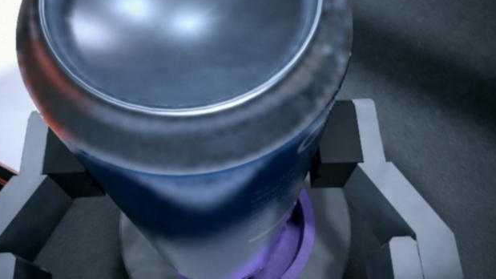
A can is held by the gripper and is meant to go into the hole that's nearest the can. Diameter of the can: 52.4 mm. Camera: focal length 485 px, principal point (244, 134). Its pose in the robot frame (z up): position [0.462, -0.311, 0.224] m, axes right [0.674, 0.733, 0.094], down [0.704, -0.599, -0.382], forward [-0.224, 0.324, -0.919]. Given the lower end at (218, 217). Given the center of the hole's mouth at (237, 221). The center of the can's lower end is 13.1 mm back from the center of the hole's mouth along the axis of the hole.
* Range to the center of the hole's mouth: 20.8 cm
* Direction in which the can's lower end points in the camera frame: [-0.01, 0.40, 0.92]
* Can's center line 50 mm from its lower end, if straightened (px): (226, 179)
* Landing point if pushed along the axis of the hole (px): (217, 224)
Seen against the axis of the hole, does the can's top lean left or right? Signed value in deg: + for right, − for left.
-5
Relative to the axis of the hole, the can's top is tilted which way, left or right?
Left
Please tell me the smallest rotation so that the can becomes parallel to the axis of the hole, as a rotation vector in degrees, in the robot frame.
[-3, 4, 0]
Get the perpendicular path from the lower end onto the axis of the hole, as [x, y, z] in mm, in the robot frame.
[4.6, 7.3, 0.0]
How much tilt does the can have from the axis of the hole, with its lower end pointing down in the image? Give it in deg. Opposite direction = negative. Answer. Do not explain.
+1
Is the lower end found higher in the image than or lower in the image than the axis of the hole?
Lower
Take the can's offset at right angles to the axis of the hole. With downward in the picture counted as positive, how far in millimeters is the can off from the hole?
+1.6 mm
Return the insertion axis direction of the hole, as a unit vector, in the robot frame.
[0.00, 0.00, -1.00]
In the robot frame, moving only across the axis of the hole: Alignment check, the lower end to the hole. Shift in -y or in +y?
+y
